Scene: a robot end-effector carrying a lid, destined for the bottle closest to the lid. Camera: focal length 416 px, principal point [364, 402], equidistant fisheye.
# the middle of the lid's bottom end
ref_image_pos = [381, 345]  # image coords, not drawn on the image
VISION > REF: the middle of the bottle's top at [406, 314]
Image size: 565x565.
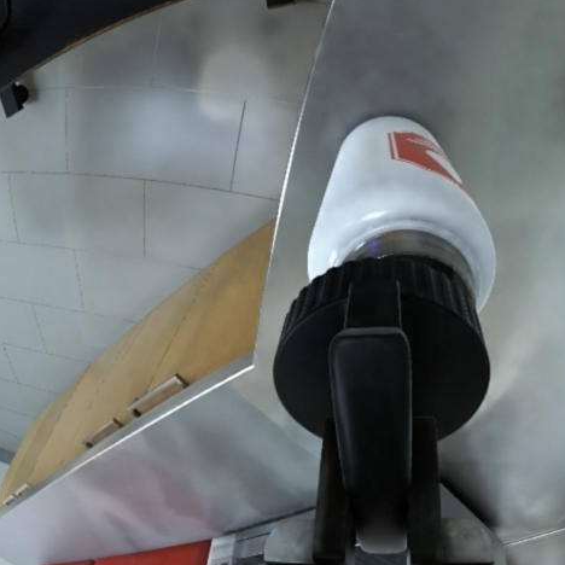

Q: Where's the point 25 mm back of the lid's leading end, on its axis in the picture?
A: [381, 397]
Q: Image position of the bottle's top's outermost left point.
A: [335, 318]
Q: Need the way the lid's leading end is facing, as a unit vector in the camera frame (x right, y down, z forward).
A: [0.03, -0.72, 0.69]
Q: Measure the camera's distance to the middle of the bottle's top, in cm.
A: 17.0 cm
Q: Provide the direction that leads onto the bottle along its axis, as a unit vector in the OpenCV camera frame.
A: [0.02, -0.74, 0.67]
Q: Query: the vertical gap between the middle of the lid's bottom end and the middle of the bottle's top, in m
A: 0.0266 m
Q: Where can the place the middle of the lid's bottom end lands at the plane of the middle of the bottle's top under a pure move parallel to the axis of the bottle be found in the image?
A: [381, 302]
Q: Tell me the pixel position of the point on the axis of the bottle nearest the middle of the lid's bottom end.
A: [410, 357]
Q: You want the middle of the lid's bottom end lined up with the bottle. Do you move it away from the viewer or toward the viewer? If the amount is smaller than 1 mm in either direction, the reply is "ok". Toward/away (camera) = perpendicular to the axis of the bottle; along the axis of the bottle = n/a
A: Away
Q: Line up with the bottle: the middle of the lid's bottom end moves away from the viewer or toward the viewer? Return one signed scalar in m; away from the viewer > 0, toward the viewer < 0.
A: 0.0063
